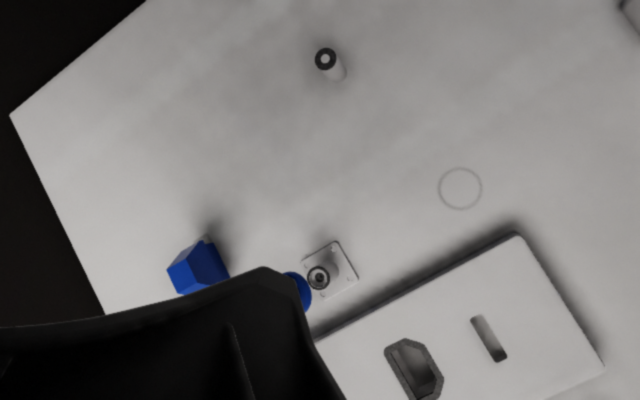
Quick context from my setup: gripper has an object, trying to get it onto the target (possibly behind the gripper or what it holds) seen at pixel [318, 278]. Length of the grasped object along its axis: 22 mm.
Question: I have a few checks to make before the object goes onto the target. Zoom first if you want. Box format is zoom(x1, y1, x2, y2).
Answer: zoom(250, 240, 350, 340)
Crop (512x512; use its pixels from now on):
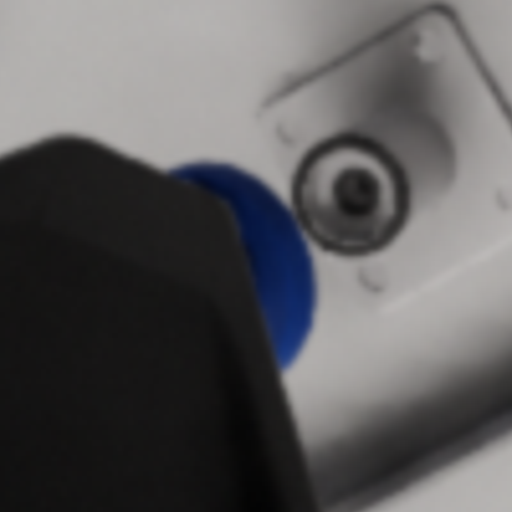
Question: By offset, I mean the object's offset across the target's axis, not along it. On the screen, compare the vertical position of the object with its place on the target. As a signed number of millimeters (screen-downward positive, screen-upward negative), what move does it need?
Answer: -2.7 mm
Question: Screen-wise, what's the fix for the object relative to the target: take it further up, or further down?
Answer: Take it further up on the screen.
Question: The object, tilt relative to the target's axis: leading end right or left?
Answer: right
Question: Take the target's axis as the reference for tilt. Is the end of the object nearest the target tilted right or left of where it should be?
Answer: right
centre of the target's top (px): x=348, y=197
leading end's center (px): x=221, y=274
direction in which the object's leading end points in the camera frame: [0.50, -0.06, 0.86]
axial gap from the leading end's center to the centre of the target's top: 13.5 mm
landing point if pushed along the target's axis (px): x=284, y=233
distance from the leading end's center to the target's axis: 5.3 mm
